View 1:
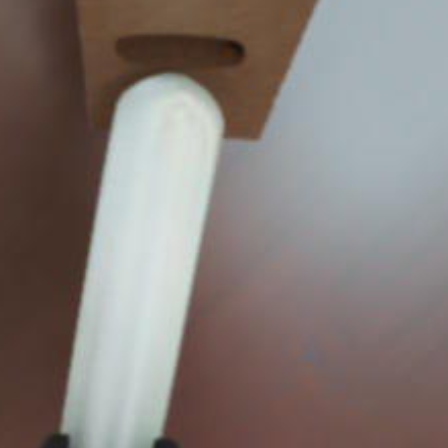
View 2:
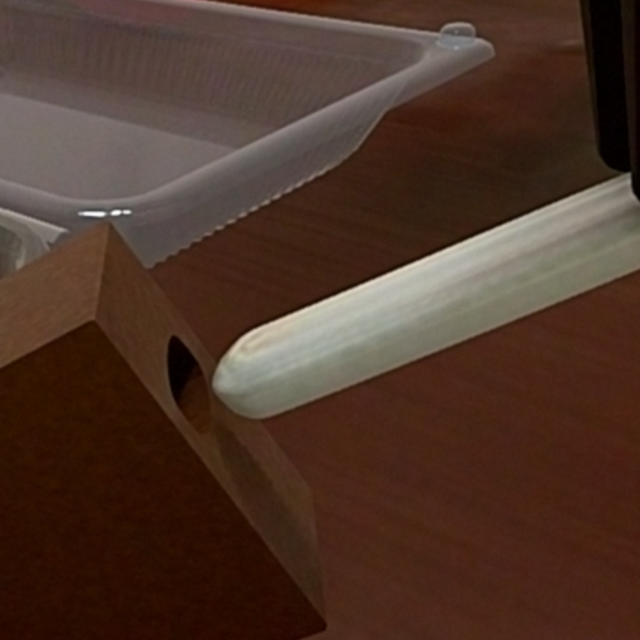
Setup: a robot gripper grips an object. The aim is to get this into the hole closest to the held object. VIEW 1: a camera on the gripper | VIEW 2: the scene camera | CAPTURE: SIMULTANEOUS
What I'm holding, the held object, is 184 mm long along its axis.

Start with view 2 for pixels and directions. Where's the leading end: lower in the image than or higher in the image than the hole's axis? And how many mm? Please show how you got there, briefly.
Leading end at (219, 389), hole at (189, 384)
Gap along the axis ≈ 3.2 mm
Pushed straight in, it lands at (199, 398)
Its miss has a component of 16.9 px toward the bottom of the picture
Scale that way ≈ 6.91 px/mm
Offset = 16.9 / 6.91 = 2.4 mm
So: lower, 2.4 mm
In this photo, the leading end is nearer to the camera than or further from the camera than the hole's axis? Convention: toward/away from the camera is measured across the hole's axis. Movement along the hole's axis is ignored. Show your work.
View 2: leading end at (219, 389), hole at (189, 384)
View 1: leading end at (177, 78), hole at (179, 52)
Let g be the gap along the axis, d the offset away from view 2's camera, and s the offset downward in view 2
s ≈ 2.4 mm
In view 2 it looks 3.4 mm out along the axis: 0.96 g + 0.28 d = 3.4
In view 1 it looks -0.1 mm across the axis (right is positive): 0.88 d - 0.48 s = -0.1
Solving: g = 3.2 mm, d = 1.2 mm
So: further
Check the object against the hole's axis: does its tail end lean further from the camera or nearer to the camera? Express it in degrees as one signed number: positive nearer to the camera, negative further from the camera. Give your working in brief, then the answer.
If it were straight, the object would be seen about 75° from end-on
It's seen about 69° from end-on
Its tail end leans 75 - 69 = 6° nearer to the camera, so its leading end points further from the camera
So: 6
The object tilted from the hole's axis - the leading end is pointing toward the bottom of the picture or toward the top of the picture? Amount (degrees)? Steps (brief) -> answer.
Leading end at (219, 389)
50 mm back along its center line: (576, 242)
If it were straight, that would be at (569, 223)
The difference has a component of 19.4 px toward the bottom of the picture
At about 8.18 px/mm, that's 19.4 / 8.18 = 2.4 mm
Its tail end leans asin(2.4 / 50) = 3° that way, so its leading end points toward the top of the picture
So: up, 3 degrees
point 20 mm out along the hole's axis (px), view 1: (170, 171)
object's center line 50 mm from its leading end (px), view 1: (117, 385)
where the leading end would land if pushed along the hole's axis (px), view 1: (178, 60)
